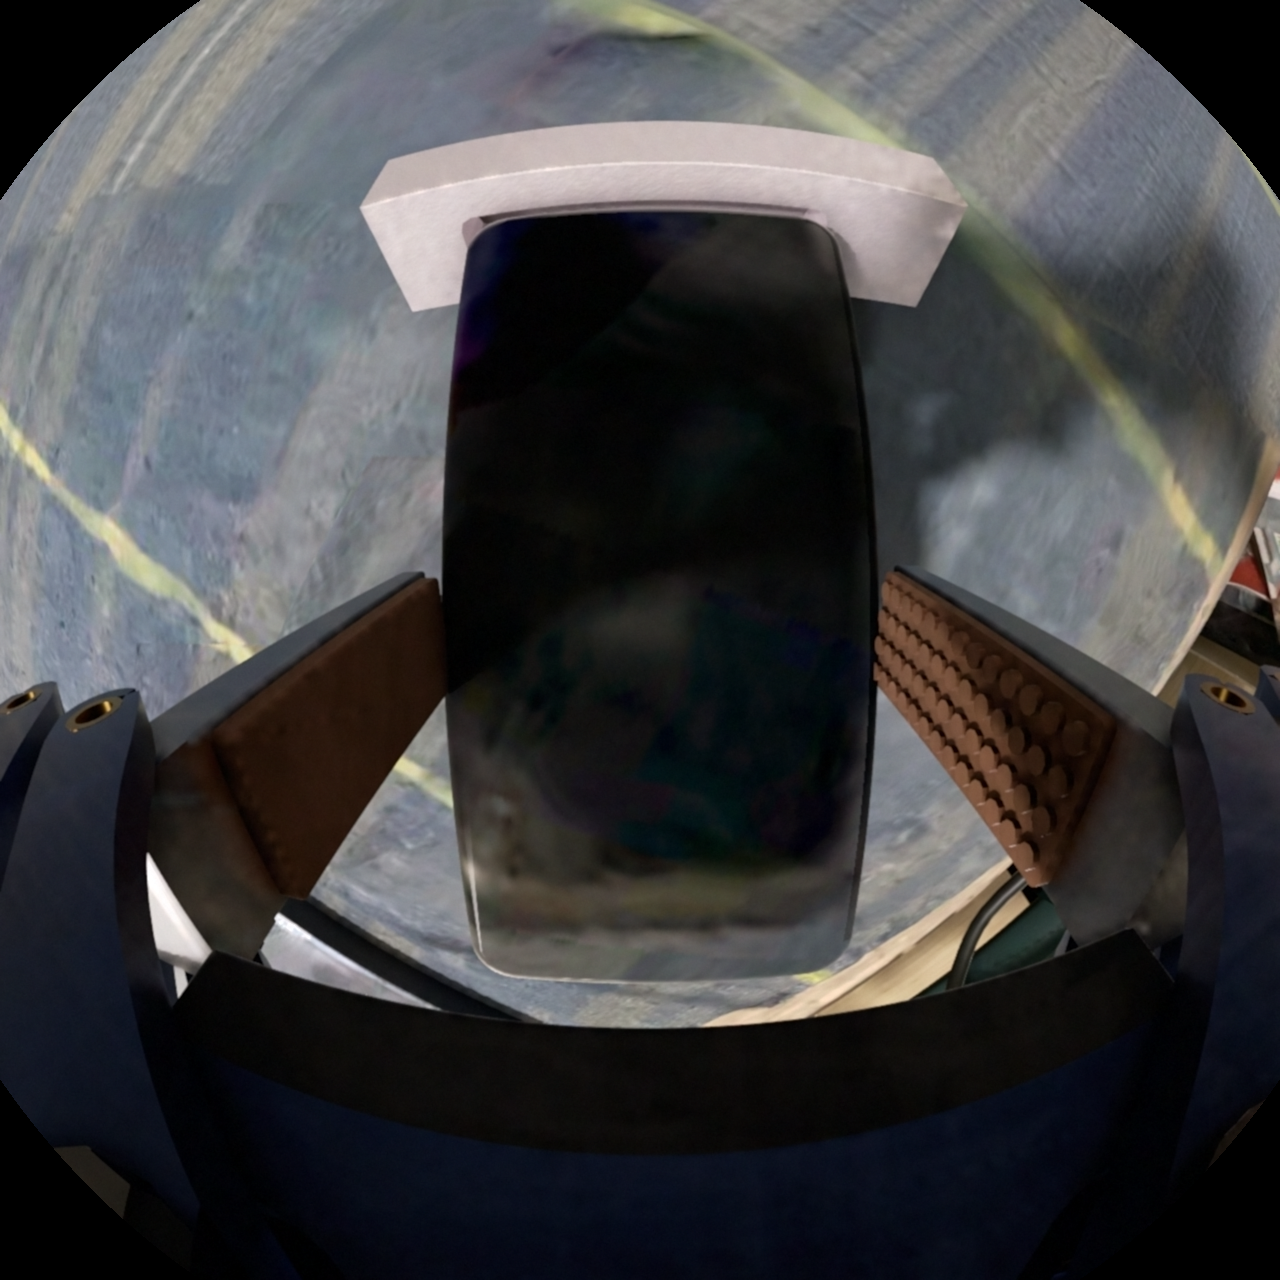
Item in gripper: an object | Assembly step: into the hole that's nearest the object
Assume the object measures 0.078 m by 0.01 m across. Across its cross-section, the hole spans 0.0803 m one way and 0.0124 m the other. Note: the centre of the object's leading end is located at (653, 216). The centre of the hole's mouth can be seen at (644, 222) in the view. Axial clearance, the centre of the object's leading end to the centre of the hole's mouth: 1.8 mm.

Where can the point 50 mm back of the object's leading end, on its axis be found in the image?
(658, 422)
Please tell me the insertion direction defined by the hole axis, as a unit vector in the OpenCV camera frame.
[-0.02, -0.98, 0.20]
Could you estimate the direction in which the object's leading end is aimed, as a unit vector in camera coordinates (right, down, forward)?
[-0.01, -1.00, -0.05]
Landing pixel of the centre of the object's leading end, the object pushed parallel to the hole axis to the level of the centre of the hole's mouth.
(653, 212)
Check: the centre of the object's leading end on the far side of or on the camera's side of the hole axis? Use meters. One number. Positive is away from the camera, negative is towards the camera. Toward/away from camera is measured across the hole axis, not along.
-0.0026
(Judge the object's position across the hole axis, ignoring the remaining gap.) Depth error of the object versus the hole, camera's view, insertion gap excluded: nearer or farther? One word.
nearer
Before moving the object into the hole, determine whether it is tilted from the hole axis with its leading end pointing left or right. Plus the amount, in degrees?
right, 1.1 degrees
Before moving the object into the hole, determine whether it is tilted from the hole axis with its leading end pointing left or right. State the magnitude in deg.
right, 1.1 degrees
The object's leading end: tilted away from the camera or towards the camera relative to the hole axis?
towards
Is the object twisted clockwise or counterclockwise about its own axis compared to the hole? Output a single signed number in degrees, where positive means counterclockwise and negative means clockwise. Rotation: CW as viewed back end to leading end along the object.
0.0
